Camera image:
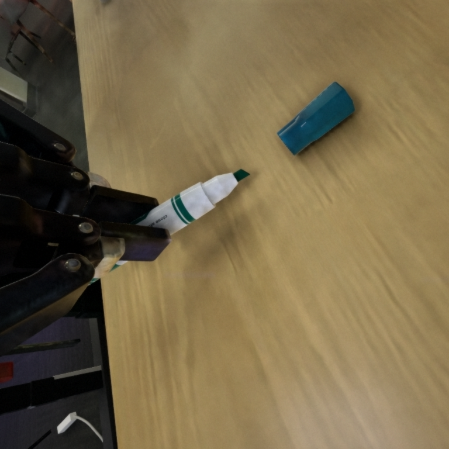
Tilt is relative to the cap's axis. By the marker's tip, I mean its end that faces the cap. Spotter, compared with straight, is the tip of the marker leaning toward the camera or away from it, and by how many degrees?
Away from the camera, 8.4°
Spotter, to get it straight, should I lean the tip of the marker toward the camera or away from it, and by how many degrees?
Toward the camera, 8.4°
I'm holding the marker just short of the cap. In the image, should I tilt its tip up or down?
Up
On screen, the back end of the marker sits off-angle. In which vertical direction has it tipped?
Up
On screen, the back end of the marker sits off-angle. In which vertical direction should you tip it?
Down
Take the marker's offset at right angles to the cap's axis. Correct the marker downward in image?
Yes
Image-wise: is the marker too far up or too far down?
Too far up
